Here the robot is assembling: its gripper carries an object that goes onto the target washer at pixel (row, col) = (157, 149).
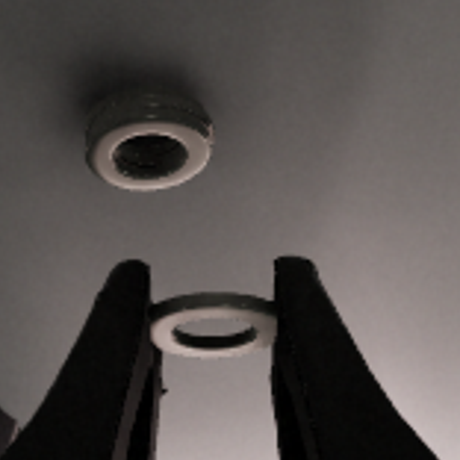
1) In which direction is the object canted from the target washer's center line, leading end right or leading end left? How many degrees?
6° right
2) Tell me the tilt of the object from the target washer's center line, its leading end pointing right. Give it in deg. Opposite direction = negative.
6
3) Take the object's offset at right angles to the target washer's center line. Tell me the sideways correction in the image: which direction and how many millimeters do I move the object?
Left, 6 mm
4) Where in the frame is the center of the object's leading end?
(213, 321)
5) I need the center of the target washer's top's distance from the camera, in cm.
11.5 cm
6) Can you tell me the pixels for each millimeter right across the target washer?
6.5
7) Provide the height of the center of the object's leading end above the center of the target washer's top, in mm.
27
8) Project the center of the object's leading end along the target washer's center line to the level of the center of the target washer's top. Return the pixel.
(189, 160)
